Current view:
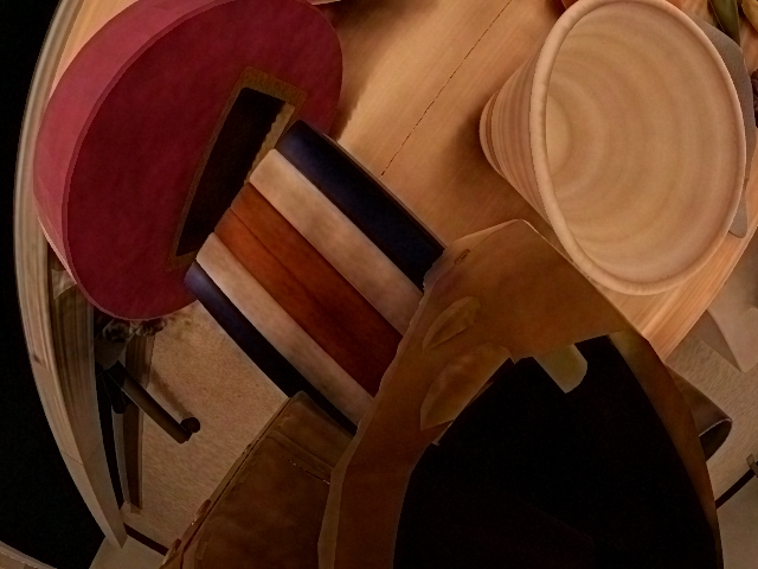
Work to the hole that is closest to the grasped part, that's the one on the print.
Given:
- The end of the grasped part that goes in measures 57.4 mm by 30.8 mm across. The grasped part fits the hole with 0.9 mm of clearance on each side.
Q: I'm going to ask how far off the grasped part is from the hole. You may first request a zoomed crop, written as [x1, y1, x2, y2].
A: [130, 10, 550, 430]
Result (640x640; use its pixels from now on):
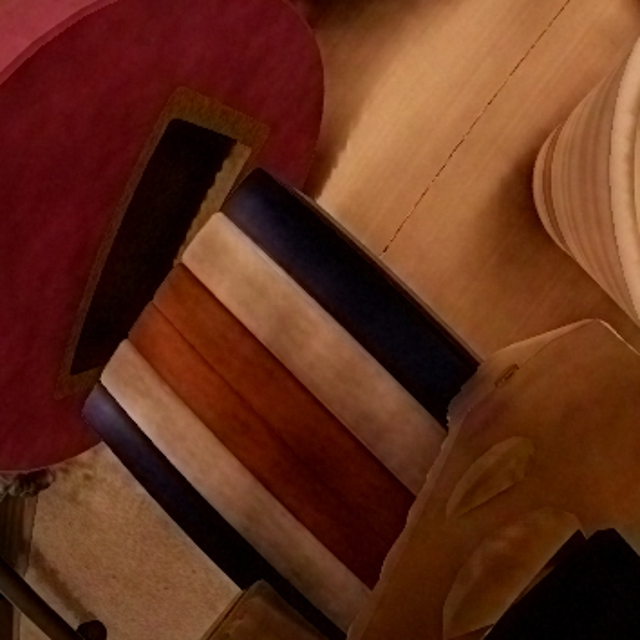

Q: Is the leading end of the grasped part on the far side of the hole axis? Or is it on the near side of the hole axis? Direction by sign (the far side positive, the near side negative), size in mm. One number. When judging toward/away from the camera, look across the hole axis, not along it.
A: -7

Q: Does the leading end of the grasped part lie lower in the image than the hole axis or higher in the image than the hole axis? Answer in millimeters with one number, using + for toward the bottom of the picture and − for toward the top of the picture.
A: +3

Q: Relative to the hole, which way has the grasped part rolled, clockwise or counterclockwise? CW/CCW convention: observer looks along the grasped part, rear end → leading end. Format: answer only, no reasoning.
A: clockwise

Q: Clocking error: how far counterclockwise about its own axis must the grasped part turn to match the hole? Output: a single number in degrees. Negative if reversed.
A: +6.2

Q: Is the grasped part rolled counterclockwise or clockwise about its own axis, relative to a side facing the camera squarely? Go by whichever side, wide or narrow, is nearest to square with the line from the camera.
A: counterclockwise

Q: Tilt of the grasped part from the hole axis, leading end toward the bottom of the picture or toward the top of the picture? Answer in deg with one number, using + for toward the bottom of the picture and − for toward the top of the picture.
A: -9.7

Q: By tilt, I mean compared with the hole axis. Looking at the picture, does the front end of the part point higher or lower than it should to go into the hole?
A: higher

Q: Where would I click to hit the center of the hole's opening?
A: (157, 253)

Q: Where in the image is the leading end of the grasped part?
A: (193, 297)

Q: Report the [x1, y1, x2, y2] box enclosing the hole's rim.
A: [67, 116, 254, 377]

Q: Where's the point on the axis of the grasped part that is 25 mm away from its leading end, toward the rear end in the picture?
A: (279, 387)

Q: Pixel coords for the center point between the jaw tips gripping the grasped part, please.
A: (409, 506)

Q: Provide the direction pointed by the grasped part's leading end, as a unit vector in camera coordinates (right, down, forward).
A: [-0.70, -0.71, -0.01]

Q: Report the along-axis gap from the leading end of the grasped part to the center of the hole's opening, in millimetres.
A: 18 mm

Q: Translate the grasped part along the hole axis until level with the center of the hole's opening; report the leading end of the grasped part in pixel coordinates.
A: (134, 255)
